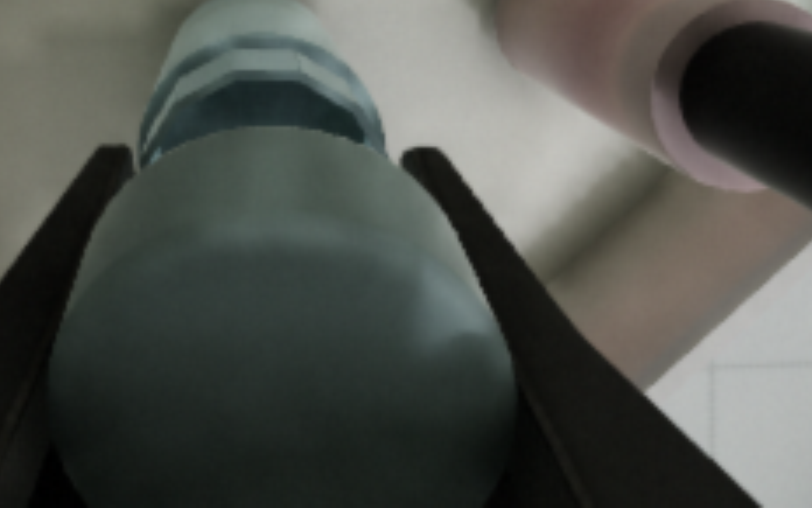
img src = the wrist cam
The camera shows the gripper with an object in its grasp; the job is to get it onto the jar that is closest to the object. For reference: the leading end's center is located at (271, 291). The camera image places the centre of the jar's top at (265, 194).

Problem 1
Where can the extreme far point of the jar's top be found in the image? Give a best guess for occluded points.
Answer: (278, 318)
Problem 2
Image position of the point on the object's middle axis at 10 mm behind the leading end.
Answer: (275, 368)
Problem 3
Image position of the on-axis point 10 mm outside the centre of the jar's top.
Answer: (269, 230)
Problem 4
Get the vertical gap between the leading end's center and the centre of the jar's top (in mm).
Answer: 19.2
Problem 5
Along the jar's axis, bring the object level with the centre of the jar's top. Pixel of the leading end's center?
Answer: (263, 210)
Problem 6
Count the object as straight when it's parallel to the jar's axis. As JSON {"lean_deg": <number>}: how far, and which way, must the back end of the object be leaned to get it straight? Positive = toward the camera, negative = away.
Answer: {"lean_deg": 9.7}
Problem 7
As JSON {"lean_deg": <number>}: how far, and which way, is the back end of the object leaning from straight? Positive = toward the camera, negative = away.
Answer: {"lean_deg": -9.7}
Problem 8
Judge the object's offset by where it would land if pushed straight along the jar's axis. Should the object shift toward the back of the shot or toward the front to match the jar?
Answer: Toward the front
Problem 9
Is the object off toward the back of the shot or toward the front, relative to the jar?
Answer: Toward the back
